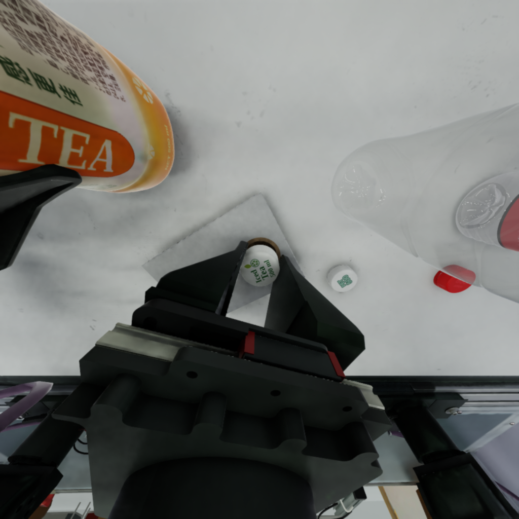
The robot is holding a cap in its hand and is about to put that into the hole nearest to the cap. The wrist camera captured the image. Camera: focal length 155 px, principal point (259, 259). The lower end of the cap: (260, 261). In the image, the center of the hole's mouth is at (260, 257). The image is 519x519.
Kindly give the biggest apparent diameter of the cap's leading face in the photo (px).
36 px
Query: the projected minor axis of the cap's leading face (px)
33 px
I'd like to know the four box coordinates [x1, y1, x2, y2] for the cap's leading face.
[242, 244, 278, 277]
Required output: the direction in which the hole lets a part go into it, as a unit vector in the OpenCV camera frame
[-0.02, -0.41, 0.91]
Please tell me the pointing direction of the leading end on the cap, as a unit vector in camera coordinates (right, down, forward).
[0.01, -0.40, 0.92]
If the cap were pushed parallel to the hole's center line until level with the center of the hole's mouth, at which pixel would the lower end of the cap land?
(259, 254)
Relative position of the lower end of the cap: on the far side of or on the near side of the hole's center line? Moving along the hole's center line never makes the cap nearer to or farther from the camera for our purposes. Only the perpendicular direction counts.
near side
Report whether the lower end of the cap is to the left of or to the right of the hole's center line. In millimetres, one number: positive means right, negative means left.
-0.4
